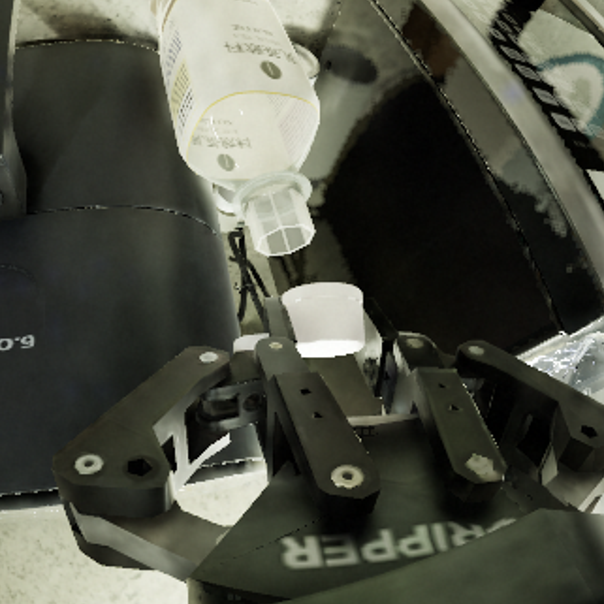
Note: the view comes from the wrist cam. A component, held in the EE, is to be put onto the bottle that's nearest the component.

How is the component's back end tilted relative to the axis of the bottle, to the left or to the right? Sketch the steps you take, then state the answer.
Leading end at [321, 296]
10 mm back along its center line: [323, 322]
If it were straight, that would be at [329, 321]
The difference has a component of 6.3 px to the left
At about 2.81 px/mm, that's 6.3 / 2.81 = 2.2 mm
Its back end leans asin(2.2 / 10) = 13° that way, so its leading end points to the right
Final answer: Left
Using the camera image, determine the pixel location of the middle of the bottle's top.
[285, 241]
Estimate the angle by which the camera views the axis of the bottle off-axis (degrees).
63
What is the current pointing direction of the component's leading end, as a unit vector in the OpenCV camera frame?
[-0.01, -0.95, 0.31]
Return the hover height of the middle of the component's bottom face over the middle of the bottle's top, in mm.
25.2
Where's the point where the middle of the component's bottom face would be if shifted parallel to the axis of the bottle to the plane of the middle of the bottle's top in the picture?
[302, 236]
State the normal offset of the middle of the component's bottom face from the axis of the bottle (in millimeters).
6.9
